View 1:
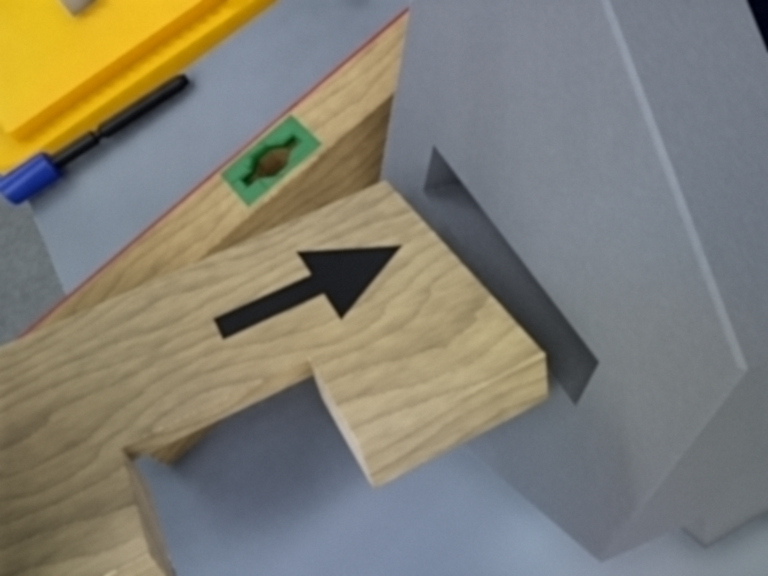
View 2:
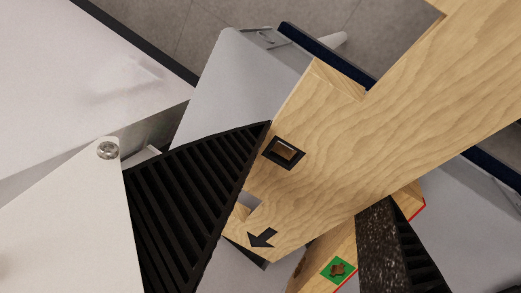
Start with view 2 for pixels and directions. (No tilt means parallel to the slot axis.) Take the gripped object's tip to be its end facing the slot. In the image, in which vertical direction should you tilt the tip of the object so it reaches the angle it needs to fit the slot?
Up
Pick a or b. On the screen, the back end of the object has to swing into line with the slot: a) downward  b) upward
a
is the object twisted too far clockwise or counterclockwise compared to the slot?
counterclockwise
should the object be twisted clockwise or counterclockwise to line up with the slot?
clockwise
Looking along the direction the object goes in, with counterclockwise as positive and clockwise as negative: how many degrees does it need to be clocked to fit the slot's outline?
-11°
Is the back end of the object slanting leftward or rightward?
It slants rightward.
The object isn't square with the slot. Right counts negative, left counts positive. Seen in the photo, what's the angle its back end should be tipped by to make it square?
7°
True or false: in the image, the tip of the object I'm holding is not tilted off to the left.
False
